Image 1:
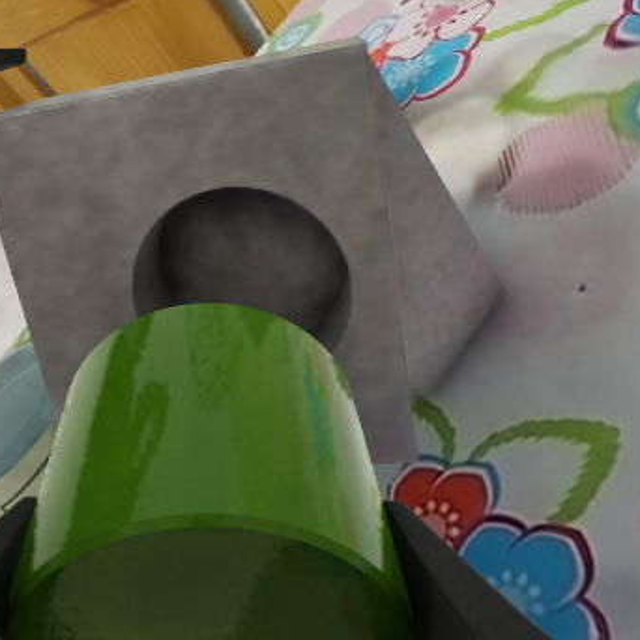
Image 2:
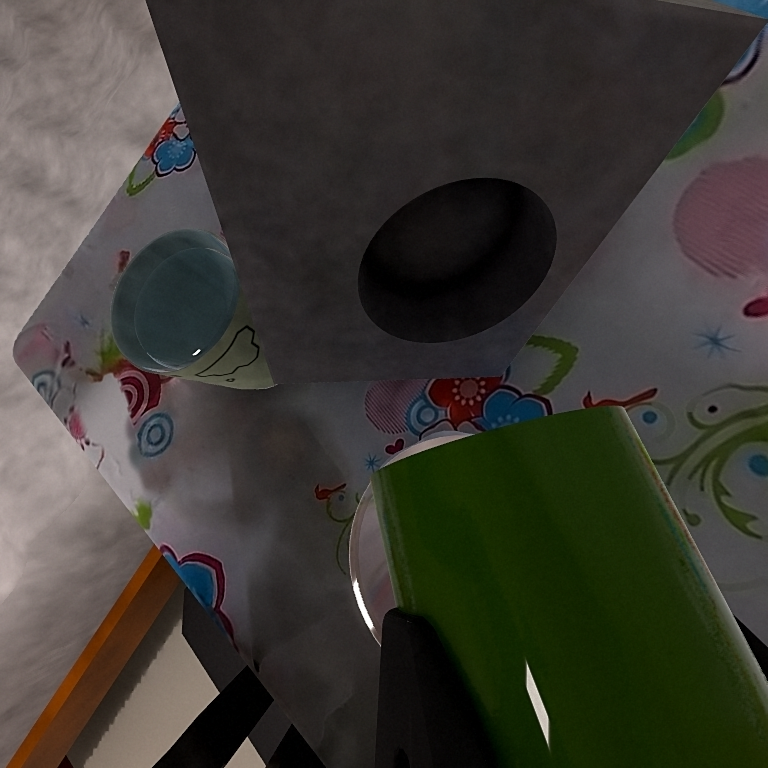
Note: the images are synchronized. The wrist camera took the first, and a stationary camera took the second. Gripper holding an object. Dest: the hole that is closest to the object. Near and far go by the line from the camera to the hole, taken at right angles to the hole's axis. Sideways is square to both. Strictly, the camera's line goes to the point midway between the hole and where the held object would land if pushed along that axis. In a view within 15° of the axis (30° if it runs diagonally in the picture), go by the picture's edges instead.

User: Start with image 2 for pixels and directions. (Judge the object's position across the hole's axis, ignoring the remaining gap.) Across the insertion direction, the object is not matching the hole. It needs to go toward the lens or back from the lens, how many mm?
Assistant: Toward the lens, 5.9 mm.

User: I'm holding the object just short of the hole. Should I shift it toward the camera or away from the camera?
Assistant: I should shift it toward the camera.

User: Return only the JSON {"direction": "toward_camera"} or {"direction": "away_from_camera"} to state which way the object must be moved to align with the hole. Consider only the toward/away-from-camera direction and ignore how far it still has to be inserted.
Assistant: {"direction": "toward_camera"}

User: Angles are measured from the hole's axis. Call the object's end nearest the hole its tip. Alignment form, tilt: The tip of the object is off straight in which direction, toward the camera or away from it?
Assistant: The tip is off straight by 11° toward the camera.

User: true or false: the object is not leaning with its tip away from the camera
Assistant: true

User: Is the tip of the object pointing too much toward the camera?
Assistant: Yes

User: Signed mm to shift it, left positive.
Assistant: -4.4 mm

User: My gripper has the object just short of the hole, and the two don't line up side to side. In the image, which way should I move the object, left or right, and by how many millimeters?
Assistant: Right, 4.4 mm

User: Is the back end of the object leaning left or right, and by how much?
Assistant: Right, 3°

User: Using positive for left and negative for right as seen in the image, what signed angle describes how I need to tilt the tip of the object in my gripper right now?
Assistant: -3°
